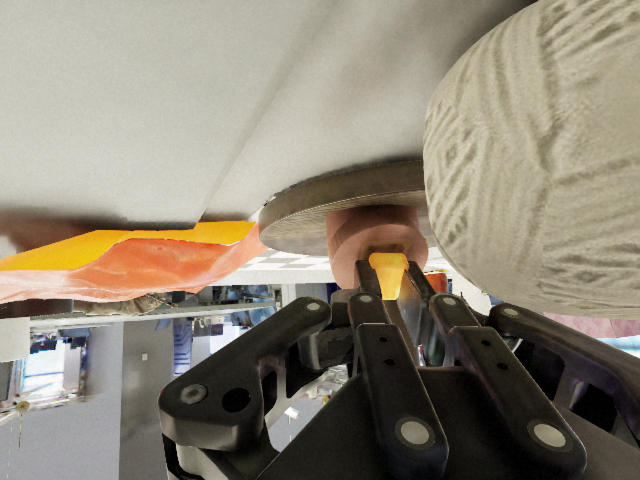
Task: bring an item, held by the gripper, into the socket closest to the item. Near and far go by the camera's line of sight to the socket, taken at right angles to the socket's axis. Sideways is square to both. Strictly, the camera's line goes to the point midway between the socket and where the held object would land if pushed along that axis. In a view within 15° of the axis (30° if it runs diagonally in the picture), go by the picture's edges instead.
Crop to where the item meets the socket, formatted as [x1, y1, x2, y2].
[330, 200, 430, 300]
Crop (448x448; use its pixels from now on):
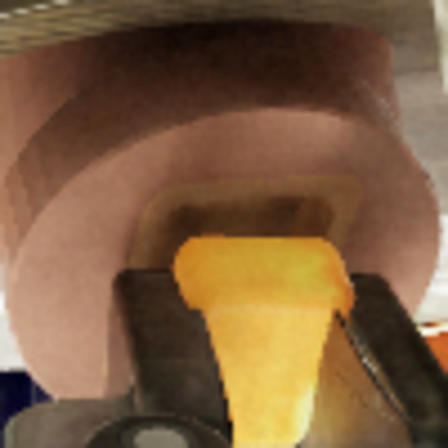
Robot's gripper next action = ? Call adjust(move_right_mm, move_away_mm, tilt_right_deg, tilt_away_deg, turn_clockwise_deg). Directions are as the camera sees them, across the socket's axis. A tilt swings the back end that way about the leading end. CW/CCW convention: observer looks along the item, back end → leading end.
adjust(-0.1, 0.1, 6, 8, 0)
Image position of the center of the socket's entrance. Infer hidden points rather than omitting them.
x=227, y=285
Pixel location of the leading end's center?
x=237, y=307
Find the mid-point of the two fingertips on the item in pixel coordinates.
x=235, y=359
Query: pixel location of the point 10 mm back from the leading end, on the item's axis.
x=250, y=369
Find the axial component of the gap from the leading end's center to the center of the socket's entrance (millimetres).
3.6
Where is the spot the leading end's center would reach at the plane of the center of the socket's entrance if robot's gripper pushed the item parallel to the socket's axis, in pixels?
x=228, y=284
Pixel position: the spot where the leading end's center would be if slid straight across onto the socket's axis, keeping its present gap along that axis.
x=236, y=308
